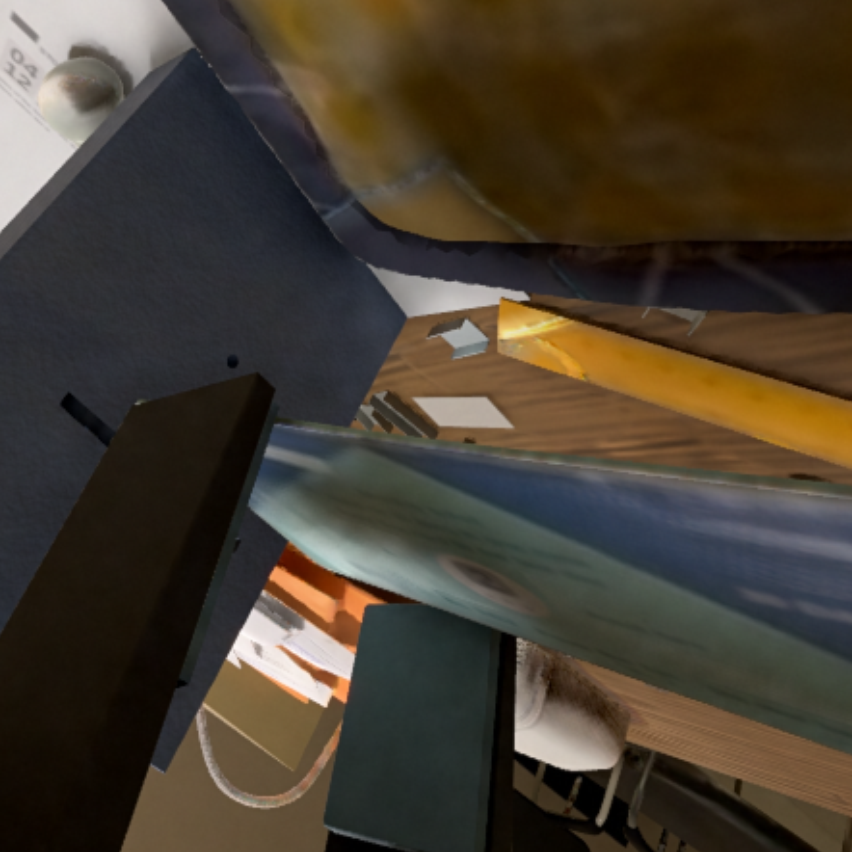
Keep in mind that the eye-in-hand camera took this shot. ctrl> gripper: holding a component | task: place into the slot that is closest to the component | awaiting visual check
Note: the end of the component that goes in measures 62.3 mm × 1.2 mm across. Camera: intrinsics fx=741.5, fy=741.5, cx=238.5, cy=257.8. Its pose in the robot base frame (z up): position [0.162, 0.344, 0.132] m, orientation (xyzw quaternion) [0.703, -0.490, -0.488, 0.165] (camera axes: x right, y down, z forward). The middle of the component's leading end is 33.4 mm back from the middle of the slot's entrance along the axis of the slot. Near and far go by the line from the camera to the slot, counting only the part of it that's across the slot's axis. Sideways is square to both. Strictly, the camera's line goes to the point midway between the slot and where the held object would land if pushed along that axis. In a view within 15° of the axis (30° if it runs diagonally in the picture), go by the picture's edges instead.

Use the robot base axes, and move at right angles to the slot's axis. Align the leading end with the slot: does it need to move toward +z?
Yes

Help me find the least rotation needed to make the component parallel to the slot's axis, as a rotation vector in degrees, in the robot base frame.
[0, 0, -1]

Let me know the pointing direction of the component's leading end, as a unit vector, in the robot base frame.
[-0.76, 0.65, -0.01]

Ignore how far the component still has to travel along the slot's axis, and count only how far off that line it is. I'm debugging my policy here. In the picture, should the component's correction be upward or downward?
Downward

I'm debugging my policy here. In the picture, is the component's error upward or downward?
Upward

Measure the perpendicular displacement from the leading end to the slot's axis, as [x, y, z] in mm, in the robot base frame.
[-2.0, -2.3, 1.2]

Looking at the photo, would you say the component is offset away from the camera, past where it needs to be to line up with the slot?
No

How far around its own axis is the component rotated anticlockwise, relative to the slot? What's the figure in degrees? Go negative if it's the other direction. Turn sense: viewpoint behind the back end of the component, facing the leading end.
1

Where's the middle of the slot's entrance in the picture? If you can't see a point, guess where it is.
(156, 478)

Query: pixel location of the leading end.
(230, 488)

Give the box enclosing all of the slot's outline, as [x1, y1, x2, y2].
[60, 398, 240, 548]

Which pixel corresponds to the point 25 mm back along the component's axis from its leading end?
(308, 510)

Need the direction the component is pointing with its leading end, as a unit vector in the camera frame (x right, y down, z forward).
[-0.58, 0.09, 0.81]

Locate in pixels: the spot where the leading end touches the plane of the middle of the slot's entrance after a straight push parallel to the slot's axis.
(151, 467)
